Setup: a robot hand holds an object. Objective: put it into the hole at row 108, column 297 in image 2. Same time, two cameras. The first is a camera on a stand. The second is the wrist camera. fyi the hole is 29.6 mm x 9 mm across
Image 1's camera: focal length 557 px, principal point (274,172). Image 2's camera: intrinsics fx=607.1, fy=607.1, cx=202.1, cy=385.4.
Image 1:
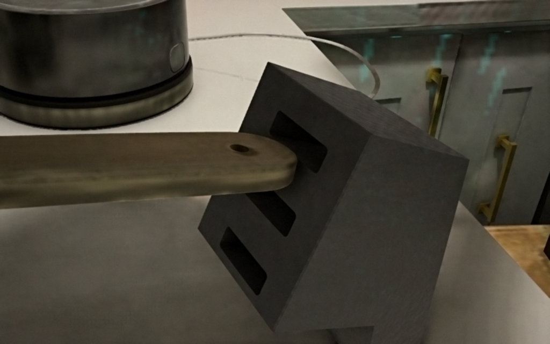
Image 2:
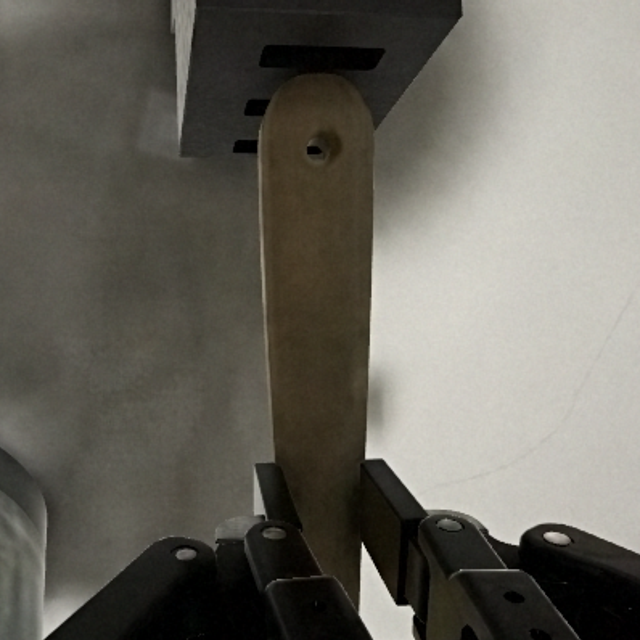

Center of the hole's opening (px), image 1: (268,202)
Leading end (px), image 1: (286,158)
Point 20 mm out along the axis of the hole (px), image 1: (218,196)
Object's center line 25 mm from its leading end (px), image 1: (218,161)
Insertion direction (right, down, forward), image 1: [0.77, 0.13, 0.63]
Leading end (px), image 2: (314,77)
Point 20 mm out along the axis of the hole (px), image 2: (300,178)
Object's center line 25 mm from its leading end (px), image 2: (315,179)
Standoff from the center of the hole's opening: 0.9 mm
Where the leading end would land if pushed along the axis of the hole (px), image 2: (314,73)
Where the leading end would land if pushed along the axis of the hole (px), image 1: (288,158)
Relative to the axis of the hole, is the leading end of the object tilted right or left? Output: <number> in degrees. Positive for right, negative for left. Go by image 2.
1.9
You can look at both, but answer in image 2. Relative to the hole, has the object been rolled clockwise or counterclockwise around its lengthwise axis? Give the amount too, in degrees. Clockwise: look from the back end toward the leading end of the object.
3.7° counterclockwise
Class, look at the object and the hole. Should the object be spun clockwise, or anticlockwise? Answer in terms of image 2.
clockwise
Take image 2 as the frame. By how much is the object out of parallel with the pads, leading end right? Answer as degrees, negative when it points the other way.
-0.2
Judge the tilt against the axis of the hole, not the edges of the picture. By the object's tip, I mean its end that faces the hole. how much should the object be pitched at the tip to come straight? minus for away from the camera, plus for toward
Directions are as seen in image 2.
-11.2°
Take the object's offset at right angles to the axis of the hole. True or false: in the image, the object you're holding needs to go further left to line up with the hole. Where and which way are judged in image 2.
True
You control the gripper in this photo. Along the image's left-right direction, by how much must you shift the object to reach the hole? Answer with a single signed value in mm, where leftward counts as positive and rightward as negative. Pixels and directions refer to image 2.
+4.8 mm
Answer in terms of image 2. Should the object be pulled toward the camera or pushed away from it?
pushed
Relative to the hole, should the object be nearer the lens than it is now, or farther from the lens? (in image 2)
Farther
